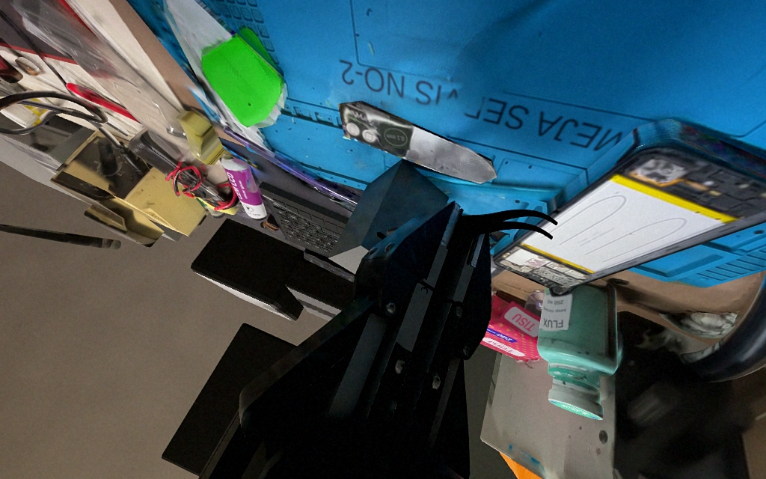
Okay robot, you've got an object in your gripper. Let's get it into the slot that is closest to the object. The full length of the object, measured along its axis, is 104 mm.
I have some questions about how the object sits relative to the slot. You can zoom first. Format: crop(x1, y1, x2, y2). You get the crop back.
crop(350, 190, 450, 290)
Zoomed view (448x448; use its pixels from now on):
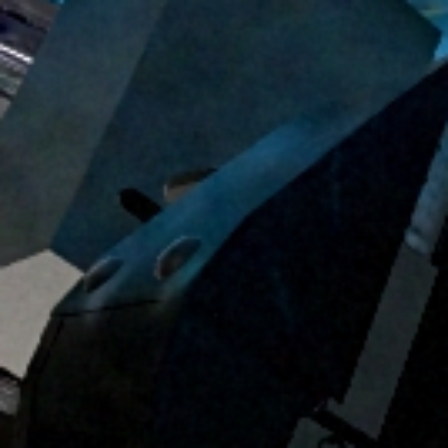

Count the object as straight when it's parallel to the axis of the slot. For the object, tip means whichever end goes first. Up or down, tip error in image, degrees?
Up 6.8°

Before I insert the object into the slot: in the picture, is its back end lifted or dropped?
Dropped

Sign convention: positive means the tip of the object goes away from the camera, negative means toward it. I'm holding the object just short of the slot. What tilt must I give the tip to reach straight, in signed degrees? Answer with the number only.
-8.4

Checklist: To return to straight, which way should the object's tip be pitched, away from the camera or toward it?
The tip should be pitched 8.4° toward the camera.

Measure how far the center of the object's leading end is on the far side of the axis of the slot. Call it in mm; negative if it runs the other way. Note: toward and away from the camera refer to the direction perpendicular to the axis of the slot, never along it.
-2

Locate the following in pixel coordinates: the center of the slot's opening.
(150, 212)

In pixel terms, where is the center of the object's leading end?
(177, 200)

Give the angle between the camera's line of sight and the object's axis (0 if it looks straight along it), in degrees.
27.7

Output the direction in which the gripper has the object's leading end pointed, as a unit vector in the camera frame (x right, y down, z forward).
[-0.44, 0.03, 0.90]

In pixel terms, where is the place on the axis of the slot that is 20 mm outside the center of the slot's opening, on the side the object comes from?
(222, 185)

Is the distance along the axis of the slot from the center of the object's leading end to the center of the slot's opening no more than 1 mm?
No

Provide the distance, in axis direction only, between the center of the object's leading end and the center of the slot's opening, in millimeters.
11

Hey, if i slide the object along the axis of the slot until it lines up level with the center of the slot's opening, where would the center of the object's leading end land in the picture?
(141, 214)

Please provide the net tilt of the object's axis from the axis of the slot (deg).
10.8
